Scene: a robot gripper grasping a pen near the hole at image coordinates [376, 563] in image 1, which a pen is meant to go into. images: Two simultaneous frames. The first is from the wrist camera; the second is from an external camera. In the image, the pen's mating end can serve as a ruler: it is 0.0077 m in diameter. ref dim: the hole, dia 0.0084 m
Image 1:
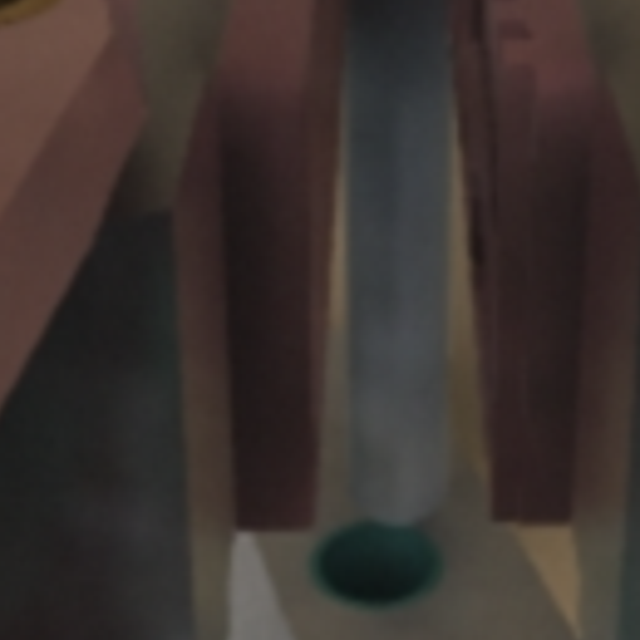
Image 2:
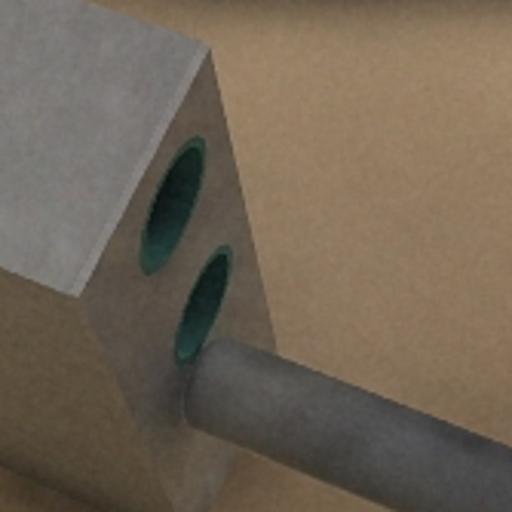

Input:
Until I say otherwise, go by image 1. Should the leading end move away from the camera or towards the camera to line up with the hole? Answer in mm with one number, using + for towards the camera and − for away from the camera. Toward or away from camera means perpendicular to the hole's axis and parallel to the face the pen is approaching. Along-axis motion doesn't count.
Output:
6.8
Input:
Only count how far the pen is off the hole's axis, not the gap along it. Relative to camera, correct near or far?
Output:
Near
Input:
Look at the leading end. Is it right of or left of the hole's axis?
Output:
Right
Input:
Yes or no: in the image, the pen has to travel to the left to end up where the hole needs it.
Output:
Yes
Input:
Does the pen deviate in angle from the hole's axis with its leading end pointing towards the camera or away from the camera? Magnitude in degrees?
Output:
0°
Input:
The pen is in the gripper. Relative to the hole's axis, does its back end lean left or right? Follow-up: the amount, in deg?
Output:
Left, 1°
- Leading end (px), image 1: (398, 500)
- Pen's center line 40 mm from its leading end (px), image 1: (398, 19)
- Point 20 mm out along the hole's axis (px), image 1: (379, 331)
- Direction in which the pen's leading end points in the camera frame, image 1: [-0.01, 0.92, 0.38]
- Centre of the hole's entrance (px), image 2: (203, 306)
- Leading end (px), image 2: (197, 377)
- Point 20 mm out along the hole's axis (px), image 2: (453, 404)
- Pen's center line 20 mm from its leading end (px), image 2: (440, 474)
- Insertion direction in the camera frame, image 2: [-0.86, -0.38, 0.35]
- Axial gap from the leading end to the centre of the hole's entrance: 0.5 mm
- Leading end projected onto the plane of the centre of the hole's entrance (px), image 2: (191, 375)
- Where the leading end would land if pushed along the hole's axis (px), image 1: (398, 505)
